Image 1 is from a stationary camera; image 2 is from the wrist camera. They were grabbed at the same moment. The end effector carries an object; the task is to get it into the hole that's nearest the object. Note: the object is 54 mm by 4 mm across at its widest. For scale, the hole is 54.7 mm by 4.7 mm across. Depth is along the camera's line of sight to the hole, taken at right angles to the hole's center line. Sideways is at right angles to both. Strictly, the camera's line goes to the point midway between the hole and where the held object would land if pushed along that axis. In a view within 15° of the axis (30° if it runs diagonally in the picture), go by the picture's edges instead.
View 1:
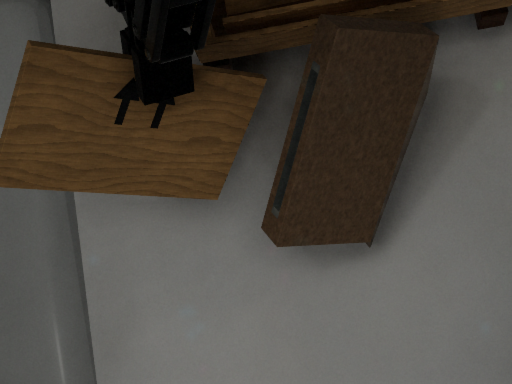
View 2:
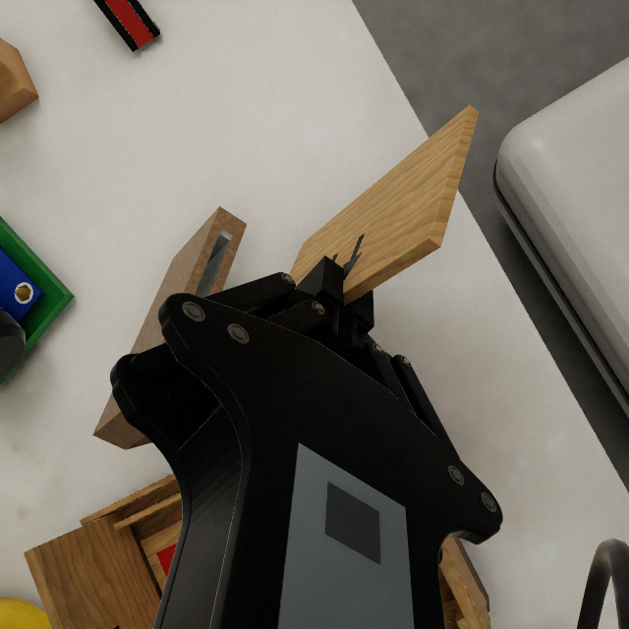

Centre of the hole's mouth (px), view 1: (294, 142)
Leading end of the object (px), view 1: (239, 139)
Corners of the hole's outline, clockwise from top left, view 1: (311, 68), (318, 73), (279, 212), (273, 205)
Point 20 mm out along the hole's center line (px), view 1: (245, 141)
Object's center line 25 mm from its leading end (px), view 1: (181, 133)
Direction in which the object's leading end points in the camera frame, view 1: [0.83, 0.05, 0.55]
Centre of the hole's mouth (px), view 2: (202, 292)
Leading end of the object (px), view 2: (284, 296)
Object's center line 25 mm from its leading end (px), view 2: (320, 269)
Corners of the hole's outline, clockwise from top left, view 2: (219, 233), (230, 240), (183, 359), (170, 353)
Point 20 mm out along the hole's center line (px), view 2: (230, 265)
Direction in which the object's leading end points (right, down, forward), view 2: [-0.53, 0.34, 0.77]
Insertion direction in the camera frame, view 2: [-0.58, 0.41, 0.71]
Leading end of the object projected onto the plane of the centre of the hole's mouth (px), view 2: (275, 303)
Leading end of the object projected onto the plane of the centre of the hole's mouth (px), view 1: (252, 139)

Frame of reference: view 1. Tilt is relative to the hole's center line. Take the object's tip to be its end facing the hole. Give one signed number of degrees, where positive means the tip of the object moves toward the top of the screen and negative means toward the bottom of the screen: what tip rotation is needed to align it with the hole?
4

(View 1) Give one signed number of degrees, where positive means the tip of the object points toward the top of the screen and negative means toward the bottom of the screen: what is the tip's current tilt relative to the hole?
-4

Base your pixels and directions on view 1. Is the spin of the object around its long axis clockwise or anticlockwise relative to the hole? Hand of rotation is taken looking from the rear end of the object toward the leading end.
Clockwise

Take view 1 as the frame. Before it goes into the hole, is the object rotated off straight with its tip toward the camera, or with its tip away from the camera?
It's rotated with its tip away from the camera.

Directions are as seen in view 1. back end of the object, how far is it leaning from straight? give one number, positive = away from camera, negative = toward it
-4°

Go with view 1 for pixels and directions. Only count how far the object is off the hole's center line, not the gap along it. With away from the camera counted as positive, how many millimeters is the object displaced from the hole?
30.2 mm

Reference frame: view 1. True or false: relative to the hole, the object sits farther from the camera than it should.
True
